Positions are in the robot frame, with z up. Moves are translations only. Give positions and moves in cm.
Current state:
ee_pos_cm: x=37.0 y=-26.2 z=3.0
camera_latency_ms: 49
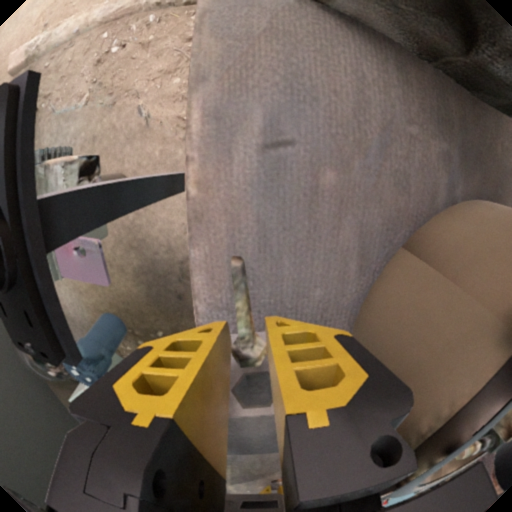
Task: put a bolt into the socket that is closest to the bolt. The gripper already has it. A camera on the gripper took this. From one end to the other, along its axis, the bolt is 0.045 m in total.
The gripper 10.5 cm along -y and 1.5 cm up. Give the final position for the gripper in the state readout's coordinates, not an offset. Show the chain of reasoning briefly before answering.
Now at x=37.0 y=-26.2 z=3.0
Move by x=0.0 y=-10.5 z=1.5
x: 37.0 + 0.0 = 37.0
y: -26.2 - 10.5 = -36.7
z: 3.0 + 1.5 = 4.5
Answer: x=37.0 y=-36.7 z=4.5
